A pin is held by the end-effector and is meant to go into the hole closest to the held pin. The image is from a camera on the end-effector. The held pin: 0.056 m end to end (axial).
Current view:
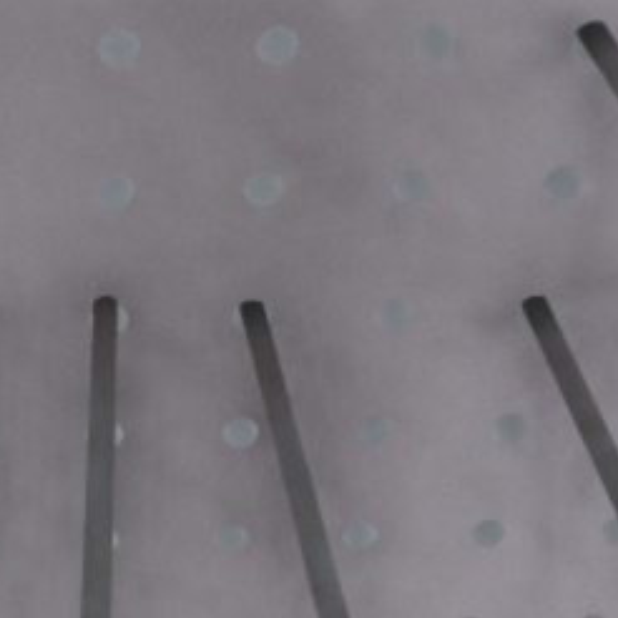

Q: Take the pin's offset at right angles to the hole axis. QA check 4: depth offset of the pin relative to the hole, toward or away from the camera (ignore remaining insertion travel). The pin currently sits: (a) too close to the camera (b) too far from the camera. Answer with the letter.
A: a
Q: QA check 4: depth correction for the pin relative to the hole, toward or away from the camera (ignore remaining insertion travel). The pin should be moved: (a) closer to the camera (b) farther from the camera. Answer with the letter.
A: b
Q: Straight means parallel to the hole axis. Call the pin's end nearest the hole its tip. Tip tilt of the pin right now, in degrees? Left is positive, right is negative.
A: -3°
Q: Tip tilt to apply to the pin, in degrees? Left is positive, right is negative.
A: +3°
